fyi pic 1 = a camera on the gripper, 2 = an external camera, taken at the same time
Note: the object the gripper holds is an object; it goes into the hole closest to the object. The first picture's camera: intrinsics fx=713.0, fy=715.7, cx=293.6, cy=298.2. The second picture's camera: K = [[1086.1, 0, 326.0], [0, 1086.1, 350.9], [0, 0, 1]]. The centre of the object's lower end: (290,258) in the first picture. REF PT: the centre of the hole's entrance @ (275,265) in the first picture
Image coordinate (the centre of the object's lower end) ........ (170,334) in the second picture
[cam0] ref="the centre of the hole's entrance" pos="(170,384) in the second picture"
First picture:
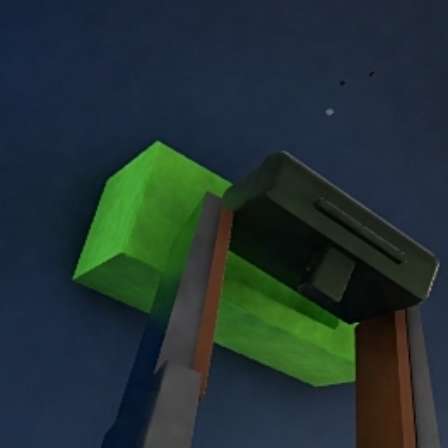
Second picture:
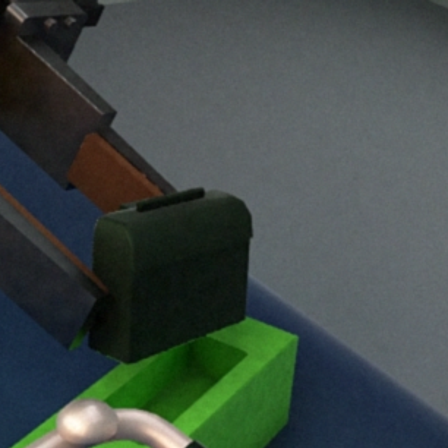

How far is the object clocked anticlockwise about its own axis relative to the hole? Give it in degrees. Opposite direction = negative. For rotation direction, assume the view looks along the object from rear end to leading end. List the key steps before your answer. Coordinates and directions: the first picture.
Across its leading end, its midline runs from (214,210) to (360,303)
Matched to the hole, that would run from (209,222) to (363,291)
So it's rolled about 9° clockwise
Final answer: -9

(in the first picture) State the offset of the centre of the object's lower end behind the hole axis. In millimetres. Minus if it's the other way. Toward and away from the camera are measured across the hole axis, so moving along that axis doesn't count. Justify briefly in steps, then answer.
The first picture: leading end at (290,258), hole at (275,265)
The second picture: leading end at (170,334), hole at (170,384)
Let g be the gap along the axis, d the offset away from the first picture's camera, and s the offset downward in the first picture
s ≈ -0.2 mm
In the first picture it looks 3.9 mm out along the axis: 0.62 g + 0.78 d = 3.9
In the second picture it looks 11.9 mm out along the axis: 0.81 g - 0.58 d - 0.1 s = 11.9
Solving: g = 11.6 mm, d = -4.2 mm
Final answer: -4.2

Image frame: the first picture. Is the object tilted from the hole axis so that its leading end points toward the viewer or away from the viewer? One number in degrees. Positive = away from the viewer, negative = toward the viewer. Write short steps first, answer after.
If it were straight, the object would be seen about 40° from end-on
It's seen about 30° from end-on
Its rear end leans 40 - 30 = 10° toward the viewer, so its leading end points away from the viewer
Final answer: 10

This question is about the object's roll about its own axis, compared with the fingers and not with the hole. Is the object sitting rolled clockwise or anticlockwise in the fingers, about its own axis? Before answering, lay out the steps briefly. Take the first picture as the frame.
Across its leading end, its midline runs from (214,210) to (360,303)
Square in the fingers, that would run from (210,219) to (363,294)
So it's rolled about 7° clockwise
Final answer: clockwise
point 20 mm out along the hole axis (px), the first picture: (325,245)
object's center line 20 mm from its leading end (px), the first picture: (332,237)
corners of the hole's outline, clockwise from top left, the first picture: (207,192), (348,271), (336,331), (187,257)
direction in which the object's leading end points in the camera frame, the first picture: [-0.45, 0.17, 0.87]
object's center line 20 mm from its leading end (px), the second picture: (176,255)
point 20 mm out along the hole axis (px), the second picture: (173,314)
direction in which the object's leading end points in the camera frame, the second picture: [-0.12, 0.91, 0.40]
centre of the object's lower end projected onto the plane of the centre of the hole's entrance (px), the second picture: (168,373)
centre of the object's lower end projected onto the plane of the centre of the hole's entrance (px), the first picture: (262,269)
